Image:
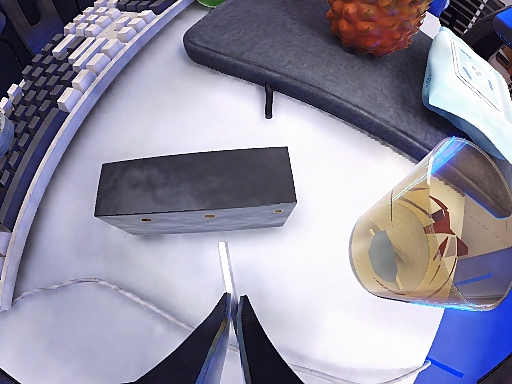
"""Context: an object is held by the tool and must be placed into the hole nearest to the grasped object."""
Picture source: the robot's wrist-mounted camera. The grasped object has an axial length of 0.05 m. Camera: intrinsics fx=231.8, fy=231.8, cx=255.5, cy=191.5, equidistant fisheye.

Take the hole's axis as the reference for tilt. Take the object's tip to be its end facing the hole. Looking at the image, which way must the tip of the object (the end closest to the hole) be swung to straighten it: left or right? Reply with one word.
right

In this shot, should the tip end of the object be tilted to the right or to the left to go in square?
It should be tilted to the right.

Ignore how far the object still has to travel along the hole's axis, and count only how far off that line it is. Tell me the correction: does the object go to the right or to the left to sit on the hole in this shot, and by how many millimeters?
To the left, 5.5 millimeters
